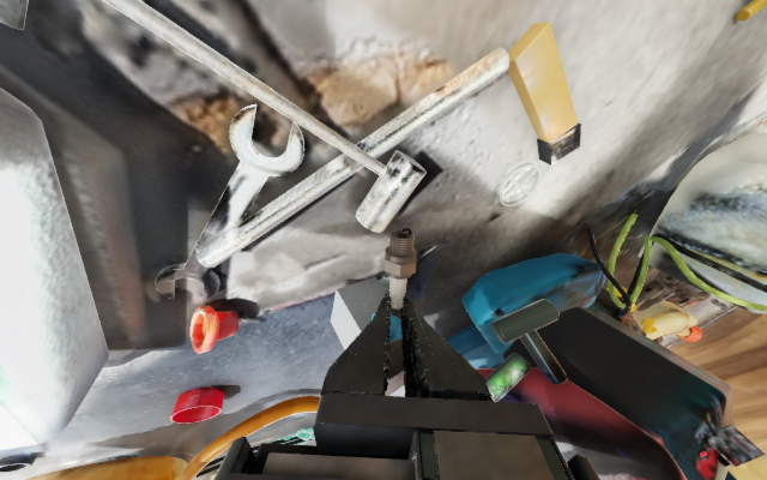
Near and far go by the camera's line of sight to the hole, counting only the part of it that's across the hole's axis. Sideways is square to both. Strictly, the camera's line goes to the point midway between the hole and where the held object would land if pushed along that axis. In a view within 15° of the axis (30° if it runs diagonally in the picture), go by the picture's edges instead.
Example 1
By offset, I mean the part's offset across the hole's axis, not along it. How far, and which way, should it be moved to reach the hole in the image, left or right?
2.0 mm left
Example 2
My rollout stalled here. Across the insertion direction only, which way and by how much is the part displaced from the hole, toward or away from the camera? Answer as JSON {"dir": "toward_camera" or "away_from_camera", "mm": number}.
{"dir": "toward_camera", "mm": 4.3}
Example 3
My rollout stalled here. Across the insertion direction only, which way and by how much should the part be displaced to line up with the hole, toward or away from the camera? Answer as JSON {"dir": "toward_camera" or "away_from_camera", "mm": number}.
{"dir": "away_from_camera", "mm": 4.3}
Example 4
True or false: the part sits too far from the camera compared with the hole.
False
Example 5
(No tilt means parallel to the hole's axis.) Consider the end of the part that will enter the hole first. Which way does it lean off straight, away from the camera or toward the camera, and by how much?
Toward the camera, 9°
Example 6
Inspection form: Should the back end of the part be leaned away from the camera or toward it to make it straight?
The back end should be leaned 9° toward the camera.
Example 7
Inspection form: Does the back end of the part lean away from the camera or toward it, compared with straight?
The back end leans 9° away from the camera.
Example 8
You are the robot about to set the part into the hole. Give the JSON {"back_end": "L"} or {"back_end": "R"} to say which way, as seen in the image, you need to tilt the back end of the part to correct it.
{"back_end": "R"}
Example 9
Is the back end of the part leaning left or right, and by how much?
Left, 15°
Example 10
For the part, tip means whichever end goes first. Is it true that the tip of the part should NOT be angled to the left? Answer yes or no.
no
